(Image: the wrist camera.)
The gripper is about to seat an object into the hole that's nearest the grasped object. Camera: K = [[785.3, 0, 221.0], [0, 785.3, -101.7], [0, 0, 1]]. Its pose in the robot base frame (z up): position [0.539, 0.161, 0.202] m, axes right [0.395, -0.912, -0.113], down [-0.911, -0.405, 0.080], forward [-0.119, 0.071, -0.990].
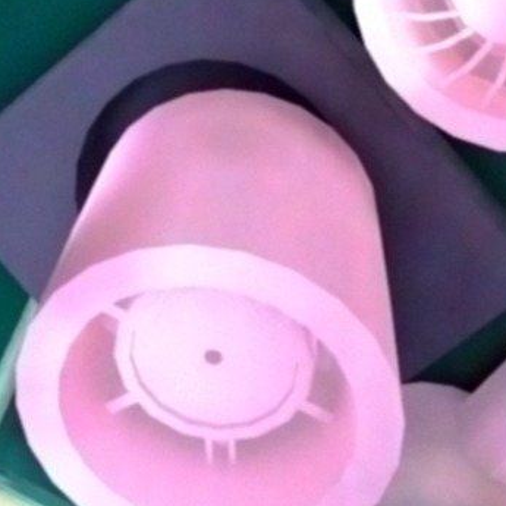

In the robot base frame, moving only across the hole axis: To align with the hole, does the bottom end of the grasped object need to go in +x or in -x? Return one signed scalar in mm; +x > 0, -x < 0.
-2.3
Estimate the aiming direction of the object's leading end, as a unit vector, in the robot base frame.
[0.16, 0.06, -0.99]
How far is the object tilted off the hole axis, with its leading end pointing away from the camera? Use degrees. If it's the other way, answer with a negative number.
-10
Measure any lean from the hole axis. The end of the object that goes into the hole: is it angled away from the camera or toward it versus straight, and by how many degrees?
Toward the camera, 10°
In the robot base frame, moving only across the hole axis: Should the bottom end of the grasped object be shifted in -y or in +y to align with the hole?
+y
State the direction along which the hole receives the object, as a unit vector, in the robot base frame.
[0.00, 0.00, -1.00]
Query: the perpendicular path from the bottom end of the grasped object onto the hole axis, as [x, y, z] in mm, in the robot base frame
[-2.3, 5.7, 0.0]
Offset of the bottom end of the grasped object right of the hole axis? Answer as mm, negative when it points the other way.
6.0
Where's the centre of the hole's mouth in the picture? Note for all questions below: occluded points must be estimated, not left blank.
(211, 197)
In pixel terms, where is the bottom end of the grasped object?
(235, 217)
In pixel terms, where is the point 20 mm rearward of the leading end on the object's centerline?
(224, 284)
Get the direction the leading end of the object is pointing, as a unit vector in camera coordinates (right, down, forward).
[0.12, -0.25, 0.96]
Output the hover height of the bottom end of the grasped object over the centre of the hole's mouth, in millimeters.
8.4
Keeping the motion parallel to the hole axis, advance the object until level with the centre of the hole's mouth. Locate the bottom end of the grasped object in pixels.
(238, 198)
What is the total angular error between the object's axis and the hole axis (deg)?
10
